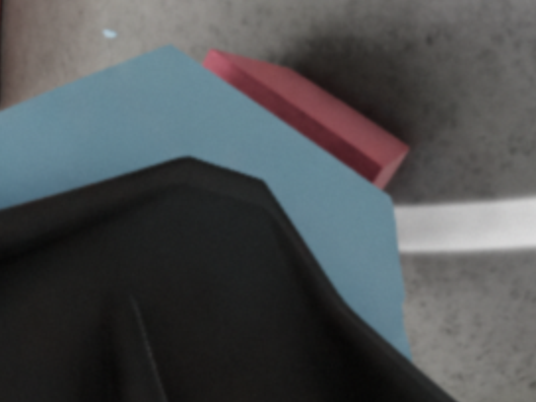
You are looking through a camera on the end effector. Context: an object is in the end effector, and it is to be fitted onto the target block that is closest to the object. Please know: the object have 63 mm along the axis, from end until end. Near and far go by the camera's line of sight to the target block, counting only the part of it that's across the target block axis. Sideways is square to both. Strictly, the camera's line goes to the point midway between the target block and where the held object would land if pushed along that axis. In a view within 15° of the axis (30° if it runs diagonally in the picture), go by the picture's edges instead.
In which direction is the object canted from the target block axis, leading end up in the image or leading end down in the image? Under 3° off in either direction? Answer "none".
Up
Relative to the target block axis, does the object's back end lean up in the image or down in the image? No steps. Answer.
Down
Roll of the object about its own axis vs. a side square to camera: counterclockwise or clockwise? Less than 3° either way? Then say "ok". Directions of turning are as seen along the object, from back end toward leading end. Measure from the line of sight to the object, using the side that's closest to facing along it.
Clockwise
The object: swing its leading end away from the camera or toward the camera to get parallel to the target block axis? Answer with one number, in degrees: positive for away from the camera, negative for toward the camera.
-8
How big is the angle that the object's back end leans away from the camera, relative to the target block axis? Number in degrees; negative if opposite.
-8
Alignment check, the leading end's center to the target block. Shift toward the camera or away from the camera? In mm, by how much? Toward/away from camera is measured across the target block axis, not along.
Away, 3 mm
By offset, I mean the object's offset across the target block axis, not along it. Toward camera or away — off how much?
3 mm toward the camera.
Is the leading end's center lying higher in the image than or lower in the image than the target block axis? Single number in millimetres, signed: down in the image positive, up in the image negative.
5
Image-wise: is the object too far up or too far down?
Too far down
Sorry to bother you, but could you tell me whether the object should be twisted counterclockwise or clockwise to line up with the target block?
Counterclockwise
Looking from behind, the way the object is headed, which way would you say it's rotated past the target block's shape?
Clockwise.
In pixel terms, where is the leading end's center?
(210, 216)
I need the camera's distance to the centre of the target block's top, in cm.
11.6 cm
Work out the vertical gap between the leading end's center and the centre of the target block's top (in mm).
18 mm
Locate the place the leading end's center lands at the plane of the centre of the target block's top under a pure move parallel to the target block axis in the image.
(248, 202)
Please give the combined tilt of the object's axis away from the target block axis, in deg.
23°
